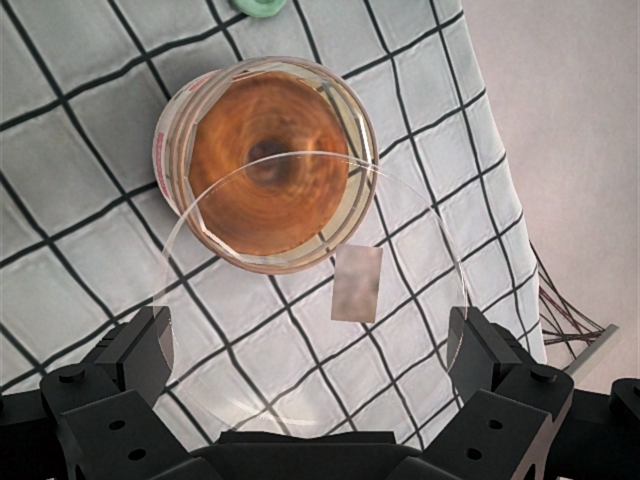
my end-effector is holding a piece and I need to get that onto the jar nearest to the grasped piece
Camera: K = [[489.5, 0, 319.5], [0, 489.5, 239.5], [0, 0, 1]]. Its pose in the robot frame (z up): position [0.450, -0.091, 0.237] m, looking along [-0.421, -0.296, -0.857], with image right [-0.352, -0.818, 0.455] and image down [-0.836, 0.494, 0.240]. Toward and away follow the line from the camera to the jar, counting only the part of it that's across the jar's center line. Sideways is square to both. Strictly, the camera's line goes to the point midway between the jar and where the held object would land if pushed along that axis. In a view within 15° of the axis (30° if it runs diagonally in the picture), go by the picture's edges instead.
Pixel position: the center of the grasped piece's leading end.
(311, 298)
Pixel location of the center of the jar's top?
(288, 171)
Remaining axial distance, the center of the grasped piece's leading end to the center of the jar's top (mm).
51.9 mm
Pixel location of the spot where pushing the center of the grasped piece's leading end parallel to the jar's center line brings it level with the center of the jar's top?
(251, 252)
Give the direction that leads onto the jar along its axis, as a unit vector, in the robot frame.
[0.00, 0.00, -1.00]
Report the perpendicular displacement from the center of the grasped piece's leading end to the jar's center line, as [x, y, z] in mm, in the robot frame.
[21.2, -26.7, 0.0]
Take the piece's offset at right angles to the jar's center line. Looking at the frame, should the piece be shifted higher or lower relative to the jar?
Higher
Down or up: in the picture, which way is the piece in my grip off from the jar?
down
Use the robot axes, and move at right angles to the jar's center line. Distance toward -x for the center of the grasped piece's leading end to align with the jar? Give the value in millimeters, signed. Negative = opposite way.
-21.2
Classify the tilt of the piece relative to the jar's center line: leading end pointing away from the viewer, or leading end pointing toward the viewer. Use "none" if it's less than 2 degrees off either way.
Away
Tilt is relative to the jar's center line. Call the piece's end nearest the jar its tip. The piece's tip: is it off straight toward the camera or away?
Away, by 24°.
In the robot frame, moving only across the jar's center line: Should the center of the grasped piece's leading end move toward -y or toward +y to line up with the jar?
-y
